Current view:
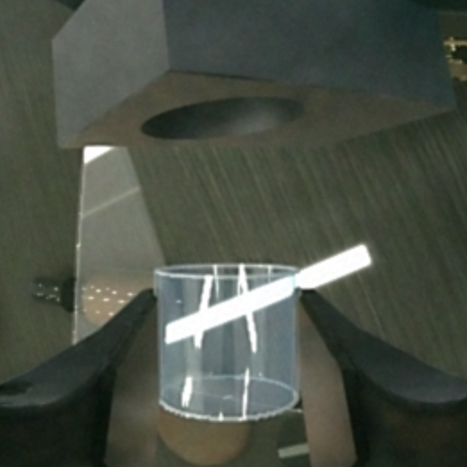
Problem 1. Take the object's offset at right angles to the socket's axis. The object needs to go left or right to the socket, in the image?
Right
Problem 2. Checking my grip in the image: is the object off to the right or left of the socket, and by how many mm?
Left, 3.7 mm
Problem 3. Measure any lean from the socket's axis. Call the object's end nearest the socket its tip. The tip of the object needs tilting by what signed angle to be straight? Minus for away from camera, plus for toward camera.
-1.6°
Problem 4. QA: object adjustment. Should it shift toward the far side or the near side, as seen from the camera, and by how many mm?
Near side, 10.5 mm
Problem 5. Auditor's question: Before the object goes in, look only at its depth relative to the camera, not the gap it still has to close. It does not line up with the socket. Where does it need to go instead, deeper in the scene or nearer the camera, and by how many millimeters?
Nearer the camera, 10.5 mm
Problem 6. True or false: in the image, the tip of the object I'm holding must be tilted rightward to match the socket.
False
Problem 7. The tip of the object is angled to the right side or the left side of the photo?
It is angled to the right side.
